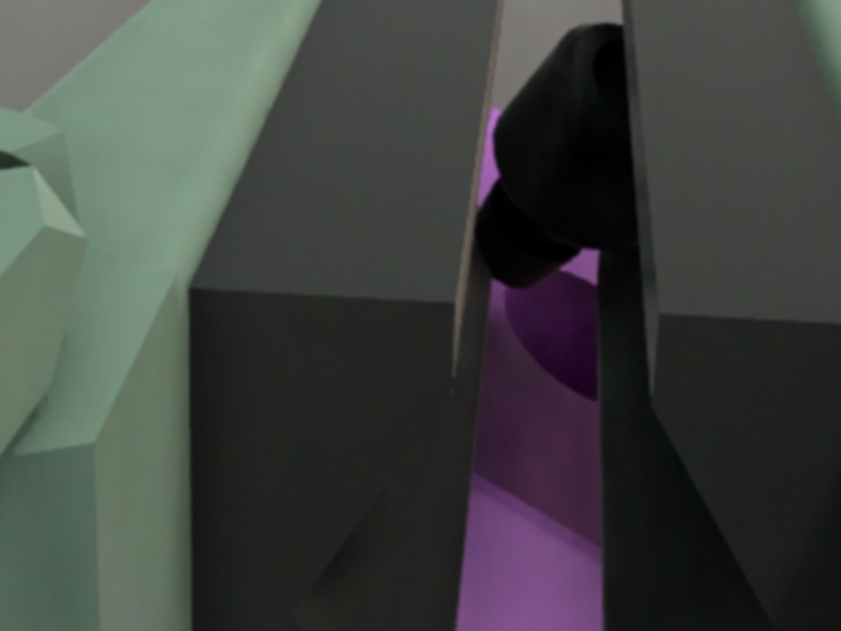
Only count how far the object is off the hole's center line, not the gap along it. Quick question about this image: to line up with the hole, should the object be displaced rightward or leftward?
It should be displaced rightward.
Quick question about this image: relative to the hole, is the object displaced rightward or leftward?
It's displaced leftward.
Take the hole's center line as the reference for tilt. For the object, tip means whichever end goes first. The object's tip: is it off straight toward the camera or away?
Away, by 9°.
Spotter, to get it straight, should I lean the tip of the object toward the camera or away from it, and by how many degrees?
Toward the camera, 9°
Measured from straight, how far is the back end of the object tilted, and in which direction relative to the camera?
9°, toward the camera
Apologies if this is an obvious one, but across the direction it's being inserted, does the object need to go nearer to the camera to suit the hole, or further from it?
further
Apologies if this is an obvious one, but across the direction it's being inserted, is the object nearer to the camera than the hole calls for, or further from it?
nearer
